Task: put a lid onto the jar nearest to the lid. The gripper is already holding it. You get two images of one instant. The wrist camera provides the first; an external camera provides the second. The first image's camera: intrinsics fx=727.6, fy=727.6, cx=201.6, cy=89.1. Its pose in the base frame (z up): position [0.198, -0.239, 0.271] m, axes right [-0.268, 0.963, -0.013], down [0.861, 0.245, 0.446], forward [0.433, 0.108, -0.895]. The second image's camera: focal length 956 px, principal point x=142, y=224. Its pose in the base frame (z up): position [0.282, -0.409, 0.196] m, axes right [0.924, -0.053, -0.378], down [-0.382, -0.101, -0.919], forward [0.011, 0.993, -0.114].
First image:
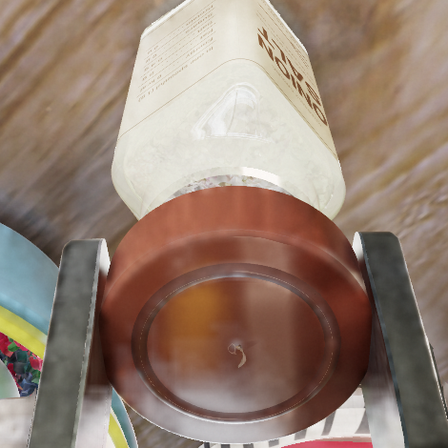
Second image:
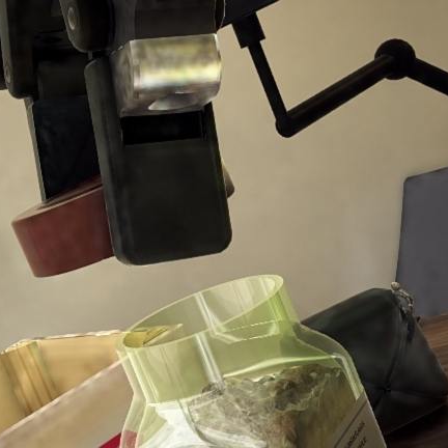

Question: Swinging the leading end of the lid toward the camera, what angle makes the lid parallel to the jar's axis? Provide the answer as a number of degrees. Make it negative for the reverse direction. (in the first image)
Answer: 1
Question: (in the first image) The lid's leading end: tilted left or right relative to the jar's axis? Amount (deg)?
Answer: 0 degrees
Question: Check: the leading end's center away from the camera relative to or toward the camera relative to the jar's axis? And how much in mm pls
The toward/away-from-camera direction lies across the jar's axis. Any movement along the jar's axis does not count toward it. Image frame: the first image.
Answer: Toward, 6.3 mm
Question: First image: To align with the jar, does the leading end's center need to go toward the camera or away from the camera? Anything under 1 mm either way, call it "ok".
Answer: Away
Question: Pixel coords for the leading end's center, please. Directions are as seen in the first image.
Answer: x=233, y=294
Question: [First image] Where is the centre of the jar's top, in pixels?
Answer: x=231, y=245
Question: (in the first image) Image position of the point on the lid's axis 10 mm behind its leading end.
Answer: x=235, y=336
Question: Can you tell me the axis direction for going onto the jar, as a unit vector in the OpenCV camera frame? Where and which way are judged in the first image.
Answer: [0.01, -0.45, 0.90]
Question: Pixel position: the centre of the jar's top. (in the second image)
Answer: x=198, y=311
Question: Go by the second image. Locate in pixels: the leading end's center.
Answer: x=134, y=231
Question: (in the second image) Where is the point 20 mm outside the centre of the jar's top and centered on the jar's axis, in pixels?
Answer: x=162, y=225
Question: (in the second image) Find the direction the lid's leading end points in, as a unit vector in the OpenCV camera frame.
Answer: [0.39, 0.91, 0.12]
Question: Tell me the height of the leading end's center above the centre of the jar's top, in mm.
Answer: 21.2 mm
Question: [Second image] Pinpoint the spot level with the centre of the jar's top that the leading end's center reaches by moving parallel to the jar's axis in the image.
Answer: x=172, y=324
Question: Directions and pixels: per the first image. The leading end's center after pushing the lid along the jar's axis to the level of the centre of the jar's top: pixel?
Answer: x=230, y=220
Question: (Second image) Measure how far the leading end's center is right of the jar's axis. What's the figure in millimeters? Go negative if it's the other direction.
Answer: -6.0
